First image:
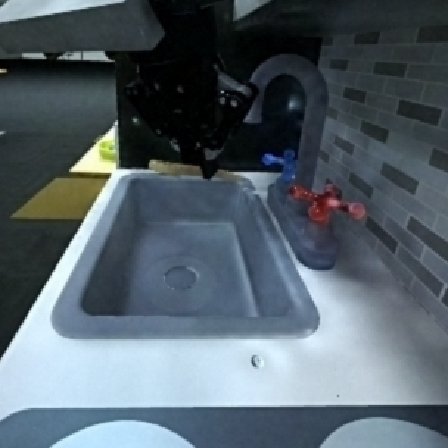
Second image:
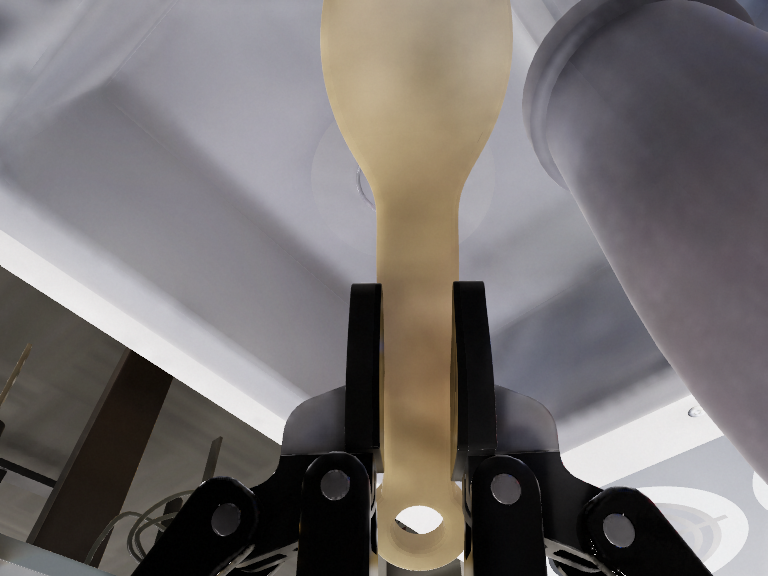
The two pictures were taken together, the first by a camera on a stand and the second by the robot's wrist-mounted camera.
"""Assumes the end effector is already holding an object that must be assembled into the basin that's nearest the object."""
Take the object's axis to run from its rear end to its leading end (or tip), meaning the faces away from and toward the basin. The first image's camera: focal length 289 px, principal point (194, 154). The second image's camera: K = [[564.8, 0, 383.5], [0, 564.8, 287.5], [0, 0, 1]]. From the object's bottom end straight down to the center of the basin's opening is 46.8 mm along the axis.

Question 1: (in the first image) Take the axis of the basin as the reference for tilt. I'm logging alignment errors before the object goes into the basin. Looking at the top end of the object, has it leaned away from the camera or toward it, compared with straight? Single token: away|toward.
away
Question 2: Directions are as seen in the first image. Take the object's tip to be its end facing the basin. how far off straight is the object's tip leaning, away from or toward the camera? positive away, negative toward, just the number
-17.6°
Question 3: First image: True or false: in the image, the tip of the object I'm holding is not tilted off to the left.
False
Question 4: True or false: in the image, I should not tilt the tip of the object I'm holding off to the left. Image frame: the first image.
True
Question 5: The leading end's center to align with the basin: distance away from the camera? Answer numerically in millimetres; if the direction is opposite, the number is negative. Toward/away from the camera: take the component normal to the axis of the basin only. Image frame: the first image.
-20.3
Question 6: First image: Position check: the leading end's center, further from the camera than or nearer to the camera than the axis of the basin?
further
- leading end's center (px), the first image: (204, 175)
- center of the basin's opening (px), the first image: (186, 223)
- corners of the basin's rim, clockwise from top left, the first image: (130, 176), (241, 179), (301, 317), (70, 317)
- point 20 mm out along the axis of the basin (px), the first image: (187, 206)
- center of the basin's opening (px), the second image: (406, 256)
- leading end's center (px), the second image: (414, 277)
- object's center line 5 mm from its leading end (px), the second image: (415, 283)
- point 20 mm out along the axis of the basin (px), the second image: (408, 293)
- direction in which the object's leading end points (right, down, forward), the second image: [0.03, -0.28, 0.96]
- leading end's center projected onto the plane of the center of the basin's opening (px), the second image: (408, 186)
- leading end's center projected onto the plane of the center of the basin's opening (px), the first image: (201, 213)
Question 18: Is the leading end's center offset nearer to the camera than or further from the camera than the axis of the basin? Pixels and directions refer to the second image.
nearer
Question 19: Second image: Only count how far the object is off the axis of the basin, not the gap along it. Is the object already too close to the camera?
Yes
